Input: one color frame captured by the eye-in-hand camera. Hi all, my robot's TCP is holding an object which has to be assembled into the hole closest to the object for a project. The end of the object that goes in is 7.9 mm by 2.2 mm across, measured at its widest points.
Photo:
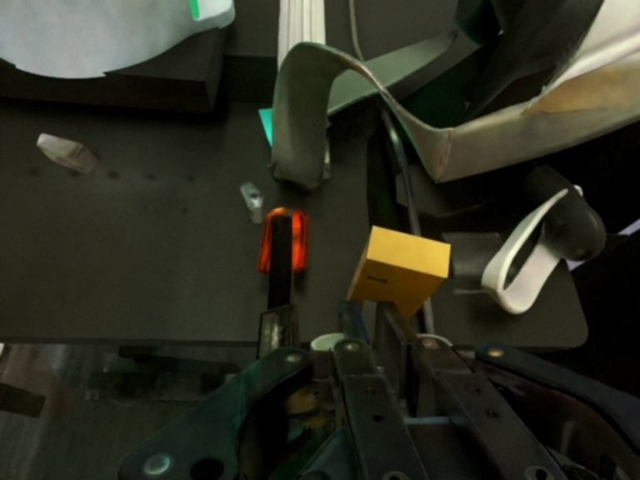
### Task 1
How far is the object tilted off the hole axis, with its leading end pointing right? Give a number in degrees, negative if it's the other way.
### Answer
1
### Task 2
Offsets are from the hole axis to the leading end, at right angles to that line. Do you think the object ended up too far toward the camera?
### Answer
Yes
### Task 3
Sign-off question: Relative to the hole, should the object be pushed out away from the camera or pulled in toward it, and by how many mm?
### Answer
Out away from the camera, 10.5 mm
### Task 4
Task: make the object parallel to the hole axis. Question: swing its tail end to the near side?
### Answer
yes
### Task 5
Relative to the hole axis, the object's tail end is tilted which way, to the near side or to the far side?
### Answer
far side
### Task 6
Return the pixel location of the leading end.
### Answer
(372, 301)
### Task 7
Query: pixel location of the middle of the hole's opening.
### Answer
(377, 279)
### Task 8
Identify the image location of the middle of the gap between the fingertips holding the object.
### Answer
(365, 323)
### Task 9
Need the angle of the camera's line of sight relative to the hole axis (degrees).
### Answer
65
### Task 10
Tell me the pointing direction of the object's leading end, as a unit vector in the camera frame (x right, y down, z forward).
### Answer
[0.22, -0.95, 0.21]
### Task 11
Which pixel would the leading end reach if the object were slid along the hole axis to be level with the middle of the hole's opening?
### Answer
(378, 269)
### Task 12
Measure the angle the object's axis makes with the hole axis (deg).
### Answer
16
